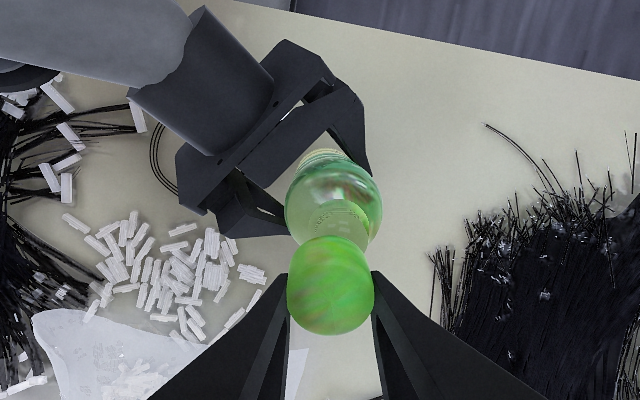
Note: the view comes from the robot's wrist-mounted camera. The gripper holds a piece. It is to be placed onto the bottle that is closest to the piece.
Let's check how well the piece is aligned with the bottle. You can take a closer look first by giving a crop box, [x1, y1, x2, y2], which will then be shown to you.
[260, 180, 440, 360]
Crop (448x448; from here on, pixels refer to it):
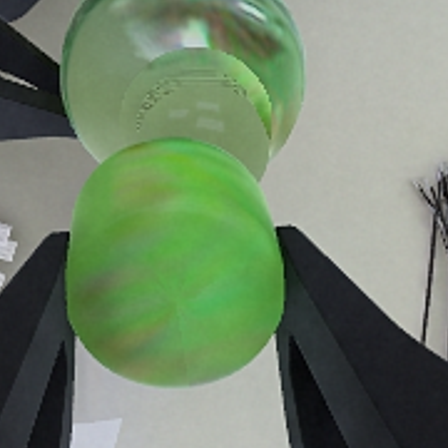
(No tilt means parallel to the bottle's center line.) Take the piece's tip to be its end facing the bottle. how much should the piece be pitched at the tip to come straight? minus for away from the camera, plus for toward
-6°
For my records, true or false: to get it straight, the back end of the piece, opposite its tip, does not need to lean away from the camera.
True
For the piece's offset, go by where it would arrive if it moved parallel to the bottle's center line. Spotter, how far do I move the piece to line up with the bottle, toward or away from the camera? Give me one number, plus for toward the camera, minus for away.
+2.5 mm
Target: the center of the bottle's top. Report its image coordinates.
(202, 151)
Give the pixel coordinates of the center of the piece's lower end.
(170, 224)
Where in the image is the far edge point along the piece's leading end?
(184, 307)
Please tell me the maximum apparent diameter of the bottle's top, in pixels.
134
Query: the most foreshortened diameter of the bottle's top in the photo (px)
125
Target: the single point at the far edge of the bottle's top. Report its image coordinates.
(212, 214)
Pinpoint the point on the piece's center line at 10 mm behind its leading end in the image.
(172, 261)
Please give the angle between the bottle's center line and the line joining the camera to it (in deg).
19
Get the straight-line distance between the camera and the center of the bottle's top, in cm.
14.8 cm
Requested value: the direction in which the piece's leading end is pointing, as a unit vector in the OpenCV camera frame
[-0.01, -0.31, 0.95]
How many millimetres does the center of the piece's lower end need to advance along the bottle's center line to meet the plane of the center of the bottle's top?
24.4 mm
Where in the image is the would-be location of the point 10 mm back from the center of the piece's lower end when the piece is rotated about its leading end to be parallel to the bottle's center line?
(173, 254)
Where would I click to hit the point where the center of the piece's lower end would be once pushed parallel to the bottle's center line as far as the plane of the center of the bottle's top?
(166, 170)
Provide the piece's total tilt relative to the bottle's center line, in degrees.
6
